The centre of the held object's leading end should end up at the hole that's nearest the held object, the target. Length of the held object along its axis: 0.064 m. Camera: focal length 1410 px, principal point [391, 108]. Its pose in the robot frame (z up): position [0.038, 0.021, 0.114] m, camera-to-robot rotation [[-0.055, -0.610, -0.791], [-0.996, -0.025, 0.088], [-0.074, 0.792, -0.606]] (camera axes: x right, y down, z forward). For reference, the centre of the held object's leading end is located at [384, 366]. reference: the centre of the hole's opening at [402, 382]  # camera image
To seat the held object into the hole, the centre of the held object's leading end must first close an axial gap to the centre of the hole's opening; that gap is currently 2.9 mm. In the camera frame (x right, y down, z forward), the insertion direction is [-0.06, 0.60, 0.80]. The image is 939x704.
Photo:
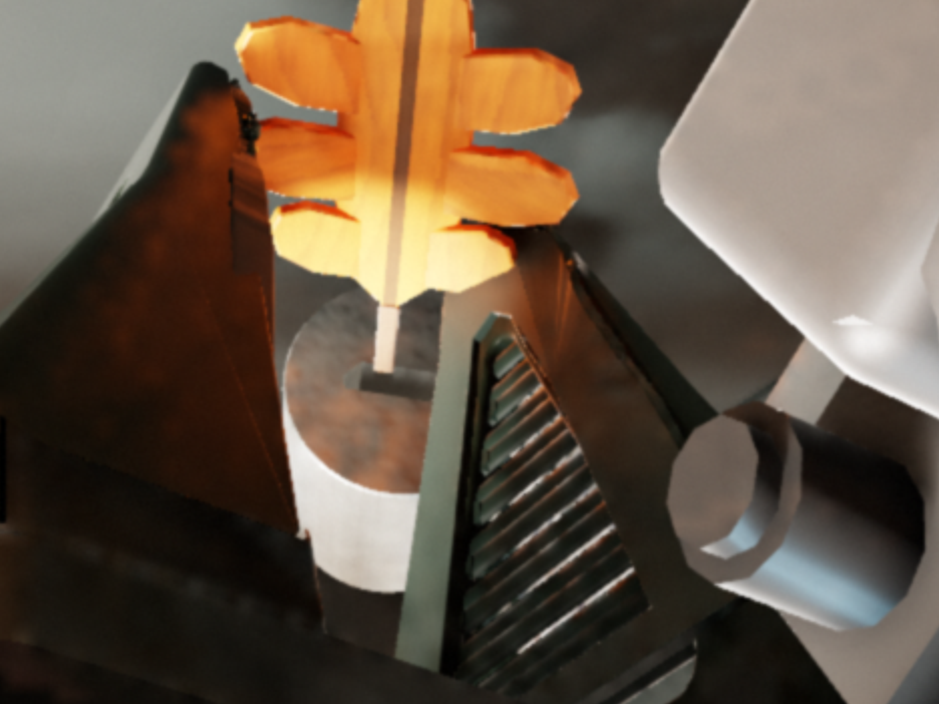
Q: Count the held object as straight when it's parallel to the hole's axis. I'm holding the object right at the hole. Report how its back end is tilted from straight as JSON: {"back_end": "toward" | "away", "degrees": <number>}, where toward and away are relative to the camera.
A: {"back_end": "away", "degrees": 8.7}
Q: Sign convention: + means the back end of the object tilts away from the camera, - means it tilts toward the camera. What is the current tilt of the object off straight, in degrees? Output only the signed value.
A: +8.7
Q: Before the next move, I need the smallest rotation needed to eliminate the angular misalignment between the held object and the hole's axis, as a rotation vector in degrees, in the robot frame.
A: [-1, -9, -1]
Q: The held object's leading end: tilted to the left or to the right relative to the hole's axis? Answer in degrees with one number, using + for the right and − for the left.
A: 1.2
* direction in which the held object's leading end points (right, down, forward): [-0.06, 0.72, 0.69]
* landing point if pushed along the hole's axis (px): [383, 377]
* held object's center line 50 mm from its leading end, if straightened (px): [413, 125]
